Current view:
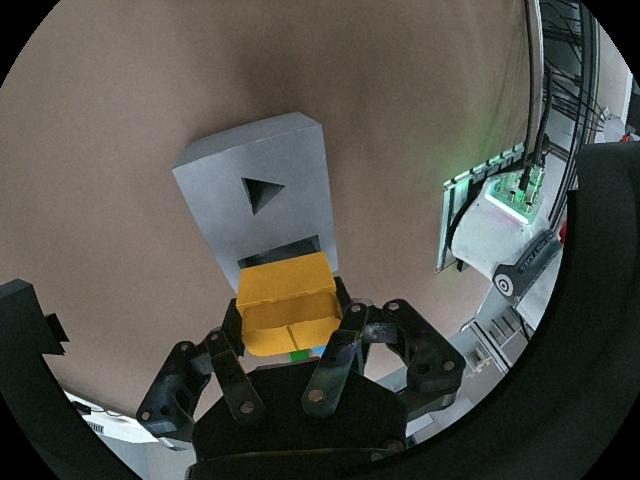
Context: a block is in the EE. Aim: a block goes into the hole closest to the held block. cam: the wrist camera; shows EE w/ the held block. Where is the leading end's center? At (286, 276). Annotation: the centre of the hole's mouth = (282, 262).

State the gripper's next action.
Swing the block's rear end 9 deg to the right and 9 deg away from the viewer, pivoting on its leading end. Then guide it straight in.
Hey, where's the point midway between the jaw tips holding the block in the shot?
(290, 296)
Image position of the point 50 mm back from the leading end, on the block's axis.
(292, 329)
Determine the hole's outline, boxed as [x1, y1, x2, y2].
[236, 234, 323, 288]
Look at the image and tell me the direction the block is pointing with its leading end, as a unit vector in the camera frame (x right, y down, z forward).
[-0.16, -0.52, 0.84]
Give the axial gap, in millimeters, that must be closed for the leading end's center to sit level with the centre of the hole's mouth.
16 mm
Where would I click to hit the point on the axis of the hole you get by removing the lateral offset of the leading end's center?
(287, 276)
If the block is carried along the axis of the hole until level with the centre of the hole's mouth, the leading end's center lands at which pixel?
(282, 262)
